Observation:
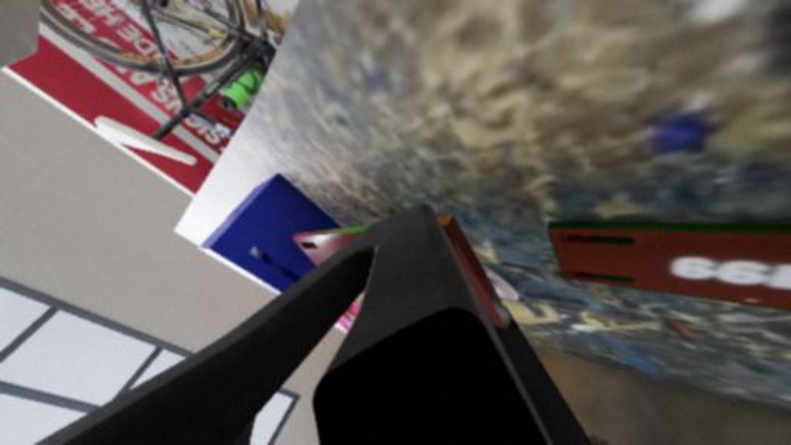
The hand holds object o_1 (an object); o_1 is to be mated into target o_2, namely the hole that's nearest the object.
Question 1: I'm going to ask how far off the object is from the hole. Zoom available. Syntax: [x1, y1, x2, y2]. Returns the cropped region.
[160, 60, 540, 440]
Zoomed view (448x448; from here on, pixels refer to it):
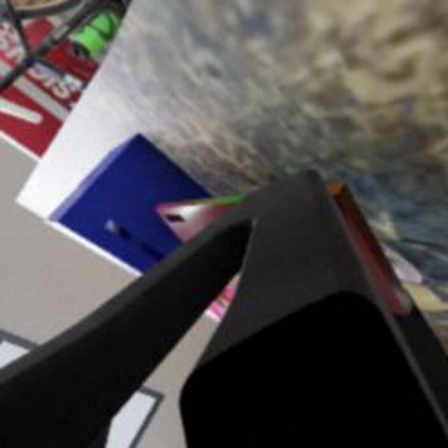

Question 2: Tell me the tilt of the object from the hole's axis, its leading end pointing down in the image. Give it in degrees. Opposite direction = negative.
0

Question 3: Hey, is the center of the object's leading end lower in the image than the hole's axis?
no

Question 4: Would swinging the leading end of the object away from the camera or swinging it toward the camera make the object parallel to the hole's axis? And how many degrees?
toward, 1°

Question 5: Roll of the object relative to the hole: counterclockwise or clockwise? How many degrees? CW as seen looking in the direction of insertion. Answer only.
clockwise, 13°

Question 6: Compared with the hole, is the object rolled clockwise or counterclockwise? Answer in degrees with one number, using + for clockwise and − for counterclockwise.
13

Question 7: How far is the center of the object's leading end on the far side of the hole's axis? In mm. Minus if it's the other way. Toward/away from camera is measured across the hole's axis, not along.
4.9

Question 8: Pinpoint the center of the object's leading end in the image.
[183, 236]

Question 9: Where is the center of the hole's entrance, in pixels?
[137, 242]

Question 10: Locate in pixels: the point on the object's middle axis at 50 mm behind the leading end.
[267, 245]

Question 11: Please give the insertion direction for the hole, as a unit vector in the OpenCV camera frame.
[-0.65, 0.06, 0.75]

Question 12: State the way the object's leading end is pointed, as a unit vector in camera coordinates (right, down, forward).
[-0.63, 0.07, 0.77]

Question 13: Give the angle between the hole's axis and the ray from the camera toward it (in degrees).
17°

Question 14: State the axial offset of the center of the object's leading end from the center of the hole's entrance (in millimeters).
33.4 mm

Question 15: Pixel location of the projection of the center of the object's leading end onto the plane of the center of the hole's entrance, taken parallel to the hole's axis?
[151, 232]

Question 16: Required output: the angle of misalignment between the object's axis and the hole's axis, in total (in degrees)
1°
